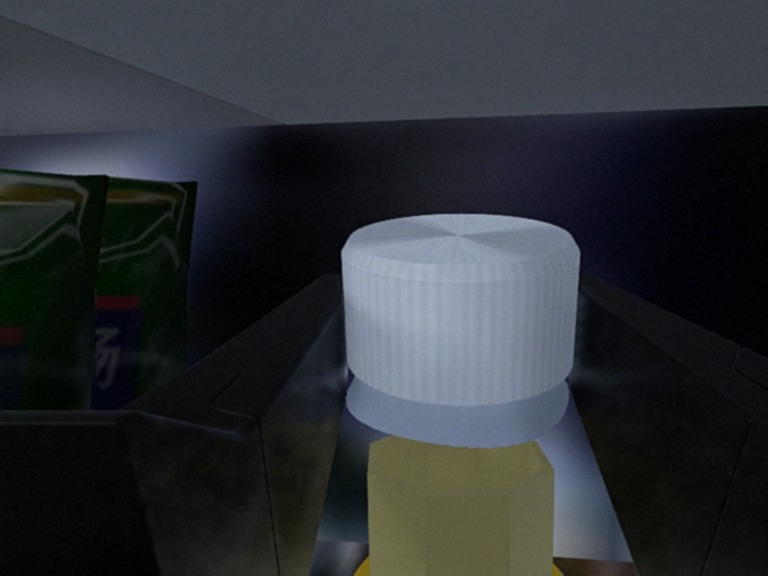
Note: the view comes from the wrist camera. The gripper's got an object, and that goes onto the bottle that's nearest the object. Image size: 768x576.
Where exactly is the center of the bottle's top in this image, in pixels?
(457, 455)
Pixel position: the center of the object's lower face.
(457, 388)
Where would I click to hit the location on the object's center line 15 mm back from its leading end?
(457, 304)
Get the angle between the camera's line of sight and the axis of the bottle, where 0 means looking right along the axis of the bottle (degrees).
68
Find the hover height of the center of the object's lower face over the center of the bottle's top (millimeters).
10.4
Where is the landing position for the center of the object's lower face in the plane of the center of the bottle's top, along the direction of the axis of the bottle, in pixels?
(457, 447)
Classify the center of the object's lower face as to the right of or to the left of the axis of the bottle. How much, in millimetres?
0.0 mm
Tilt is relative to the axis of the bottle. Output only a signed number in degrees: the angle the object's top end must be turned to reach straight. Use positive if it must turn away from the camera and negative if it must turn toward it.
10
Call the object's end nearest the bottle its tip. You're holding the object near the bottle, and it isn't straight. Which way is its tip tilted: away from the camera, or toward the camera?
away
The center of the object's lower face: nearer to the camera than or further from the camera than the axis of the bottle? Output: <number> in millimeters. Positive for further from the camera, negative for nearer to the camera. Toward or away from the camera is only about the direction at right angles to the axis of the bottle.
3.6
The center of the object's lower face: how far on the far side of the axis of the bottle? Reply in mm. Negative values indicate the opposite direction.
3.6
